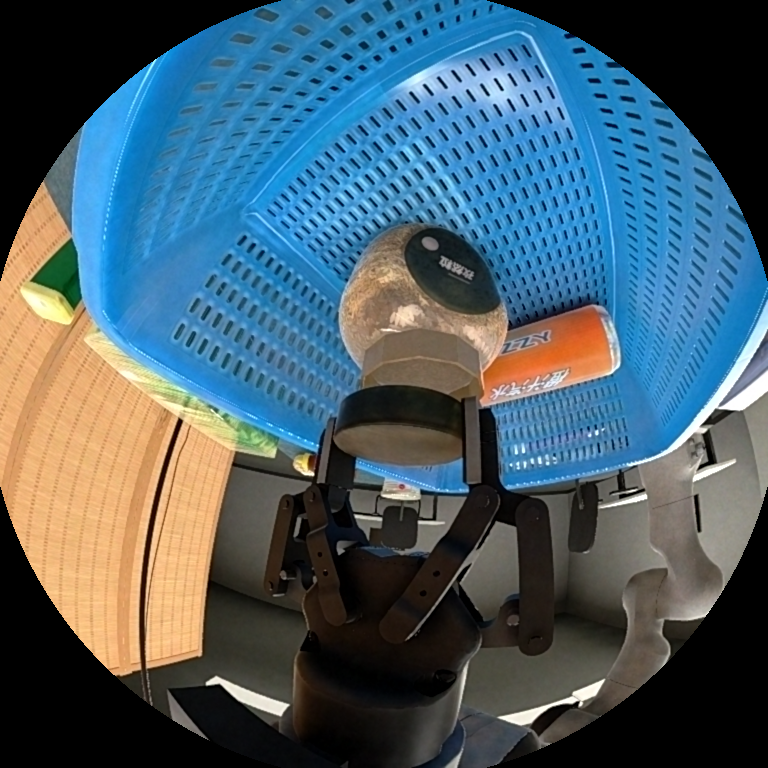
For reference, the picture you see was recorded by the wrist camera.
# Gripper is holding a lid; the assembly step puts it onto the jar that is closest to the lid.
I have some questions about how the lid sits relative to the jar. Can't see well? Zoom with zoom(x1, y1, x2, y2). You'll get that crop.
zoom(260, 280, 510, 530)
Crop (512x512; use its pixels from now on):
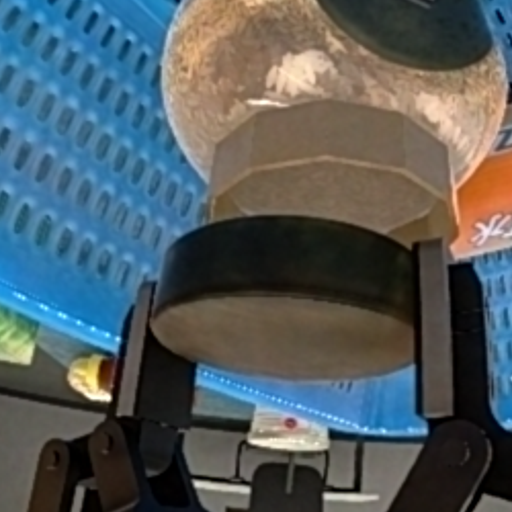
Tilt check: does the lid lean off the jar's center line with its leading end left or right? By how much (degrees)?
0 degrees
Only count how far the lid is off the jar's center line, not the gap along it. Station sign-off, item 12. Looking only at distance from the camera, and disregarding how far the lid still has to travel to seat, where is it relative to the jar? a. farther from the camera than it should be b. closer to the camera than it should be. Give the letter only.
a
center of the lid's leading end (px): (294, 281)
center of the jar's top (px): (329, 233)
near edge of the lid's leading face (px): (295, 211)
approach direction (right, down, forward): [0.10, -0.86, 0.50]
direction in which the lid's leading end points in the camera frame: [0.10, -0.85, 0.51]
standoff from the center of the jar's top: 5.9 mm
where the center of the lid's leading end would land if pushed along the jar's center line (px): (296, 260)
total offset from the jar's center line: 16.5 mm
